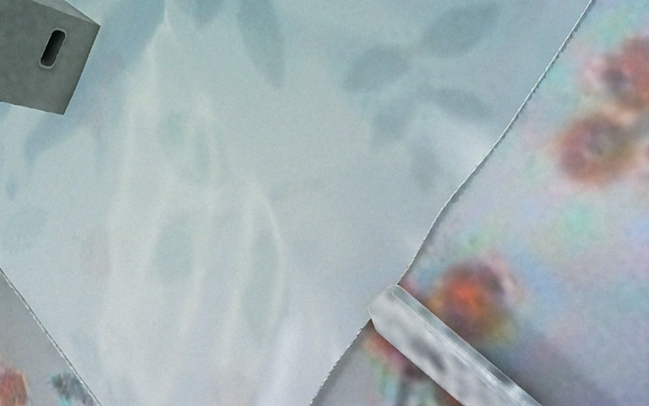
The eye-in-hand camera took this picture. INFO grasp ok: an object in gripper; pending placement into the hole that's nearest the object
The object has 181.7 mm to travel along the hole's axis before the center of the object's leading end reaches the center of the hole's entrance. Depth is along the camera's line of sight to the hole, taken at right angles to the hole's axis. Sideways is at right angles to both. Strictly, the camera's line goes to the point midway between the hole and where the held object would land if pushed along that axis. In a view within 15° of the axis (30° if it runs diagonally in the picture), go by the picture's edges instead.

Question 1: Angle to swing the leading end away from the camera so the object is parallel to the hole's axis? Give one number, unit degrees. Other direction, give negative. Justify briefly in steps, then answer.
Leading end at (373, 297)
30 mm back along its center line: (453, 364)
If it were straight, that would be at (453, 361)
The difference has a component of 2.0 px away from the camera
At about 0.74 px/mm, that's 2.0 / 0.74 = 2.7 mm
Its rear end leans asin(2.7 / 30) = 5° that way, so its leading end points toward the camera
Final answer: 5

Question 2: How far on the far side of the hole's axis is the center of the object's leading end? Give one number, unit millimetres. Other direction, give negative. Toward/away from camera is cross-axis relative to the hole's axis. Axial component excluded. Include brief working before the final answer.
Leading end at (373, 297), hole at (52, 48)
Gap along the axis ≈ 181.7 mm
Pushed straight in, it lands at (58, 47)
Its miss has a component of 3.9 px away from the camera
Scale that way ≈ 2.05 px/mm
Offset = 3.9 / 2.05 = 1.9 mm
Final answer: 1.9

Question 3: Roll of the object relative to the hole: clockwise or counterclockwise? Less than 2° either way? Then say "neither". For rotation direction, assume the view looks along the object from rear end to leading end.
Counterclockwise
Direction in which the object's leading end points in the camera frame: [-0.72, -0.57, 0.39]
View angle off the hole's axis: 37°
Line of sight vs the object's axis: 75°
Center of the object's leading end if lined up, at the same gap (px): (367, 301)
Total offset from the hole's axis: 2.7 mm
